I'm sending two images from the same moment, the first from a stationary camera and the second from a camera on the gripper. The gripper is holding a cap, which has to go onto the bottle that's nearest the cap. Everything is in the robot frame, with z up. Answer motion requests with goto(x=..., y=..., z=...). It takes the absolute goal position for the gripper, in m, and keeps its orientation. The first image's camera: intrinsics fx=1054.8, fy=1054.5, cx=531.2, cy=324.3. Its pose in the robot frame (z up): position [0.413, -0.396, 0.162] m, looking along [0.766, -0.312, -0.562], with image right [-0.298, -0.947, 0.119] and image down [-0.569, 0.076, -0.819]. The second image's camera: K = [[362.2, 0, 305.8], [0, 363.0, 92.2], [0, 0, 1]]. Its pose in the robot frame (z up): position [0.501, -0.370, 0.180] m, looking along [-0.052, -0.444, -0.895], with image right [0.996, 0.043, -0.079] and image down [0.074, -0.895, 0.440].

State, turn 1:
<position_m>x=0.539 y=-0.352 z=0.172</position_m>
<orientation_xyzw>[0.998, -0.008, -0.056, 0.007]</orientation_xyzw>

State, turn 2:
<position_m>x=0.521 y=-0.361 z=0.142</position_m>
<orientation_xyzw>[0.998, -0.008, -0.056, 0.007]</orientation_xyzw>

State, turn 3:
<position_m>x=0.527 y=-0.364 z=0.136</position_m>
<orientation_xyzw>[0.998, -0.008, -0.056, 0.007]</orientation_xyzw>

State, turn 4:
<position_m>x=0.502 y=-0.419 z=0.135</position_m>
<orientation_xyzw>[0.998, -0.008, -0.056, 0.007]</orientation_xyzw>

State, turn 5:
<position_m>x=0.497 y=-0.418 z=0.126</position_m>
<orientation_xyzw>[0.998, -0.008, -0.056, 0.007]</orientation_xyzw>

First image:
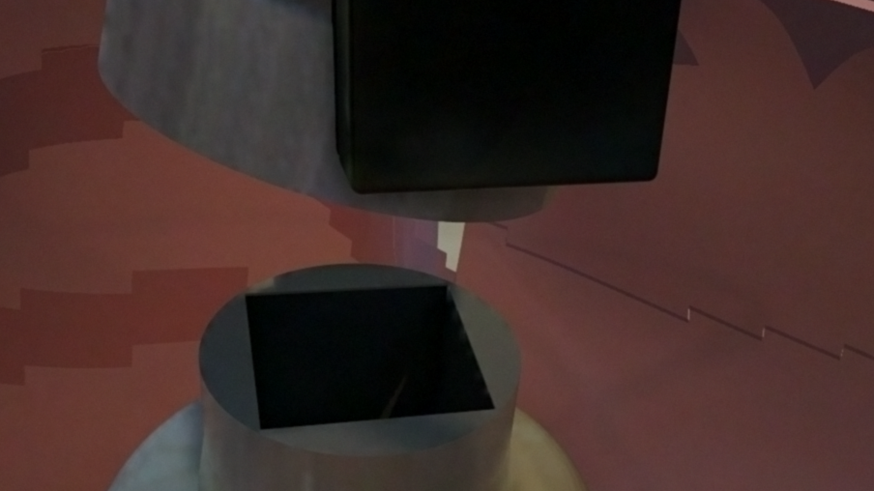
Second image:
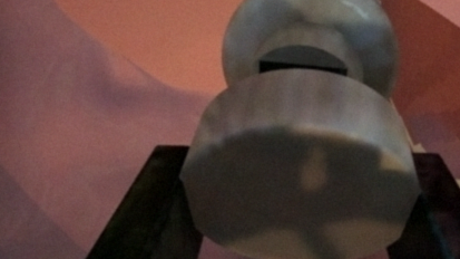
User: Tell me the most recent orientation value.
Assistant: [0.998, -0.008, -0.056, 0.007]

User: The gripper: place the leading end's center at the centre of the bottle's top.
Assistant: goto(x=0.495, y=-0.420, z=0.103)
